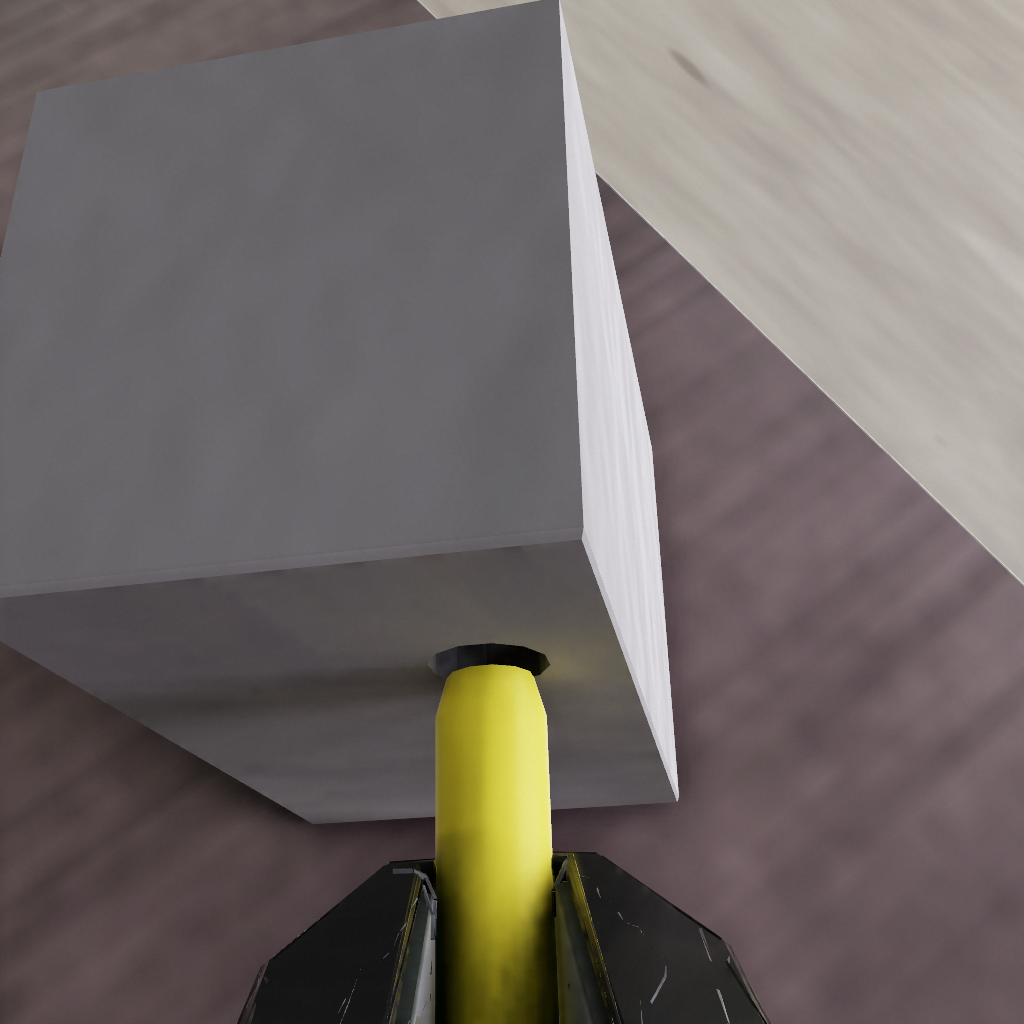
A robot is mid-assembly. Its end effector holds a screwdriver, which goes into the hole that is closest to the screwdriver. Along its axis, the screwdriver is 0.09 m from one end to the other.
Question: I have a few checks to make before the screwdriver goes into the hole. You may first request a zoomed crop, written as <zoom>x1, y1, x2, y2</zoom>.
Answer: <zoom>180, 404, 800, 1024</zoom>
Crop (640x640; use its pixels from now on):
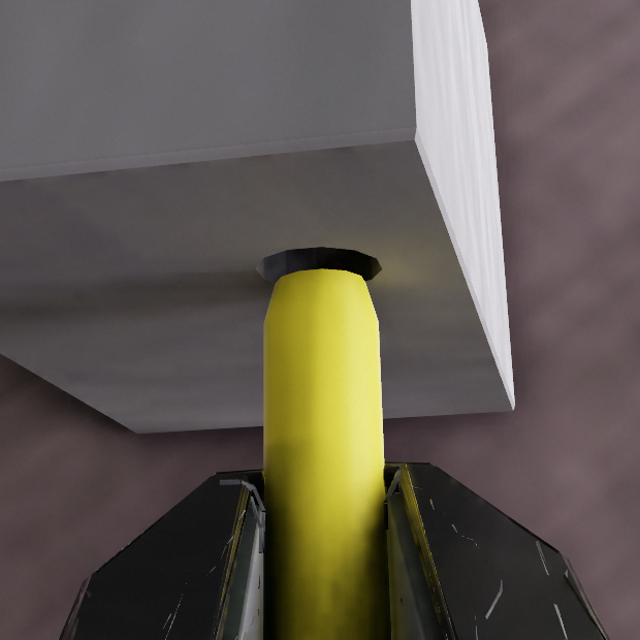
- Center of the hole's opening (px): [319, 268]
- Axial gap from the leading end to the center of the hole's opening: 1 mm
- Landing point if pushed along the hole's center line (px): [320, 276]
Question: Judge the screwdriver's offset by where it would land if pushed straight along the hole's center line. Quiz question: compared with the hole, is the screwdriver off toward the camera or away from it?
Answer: Away from it
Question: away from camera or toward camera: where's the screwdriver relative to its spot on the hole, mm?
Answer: away from camera, 2 mm
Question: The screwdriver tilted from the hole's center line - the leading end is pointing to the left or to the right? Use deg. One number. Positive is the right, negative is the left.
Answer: -1
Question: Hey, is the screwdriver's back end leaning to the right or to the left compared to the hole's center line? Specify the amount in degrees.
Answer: 1 deg right
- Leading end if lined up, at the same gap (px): [319, 275]
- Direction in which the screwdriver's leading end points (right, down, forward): [-0.03, -0.90, 0.43]
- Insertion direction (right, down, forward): [-0.02, -0.89, 0.45]
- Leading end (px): [320, 283]
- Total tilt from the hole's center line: 1 deg
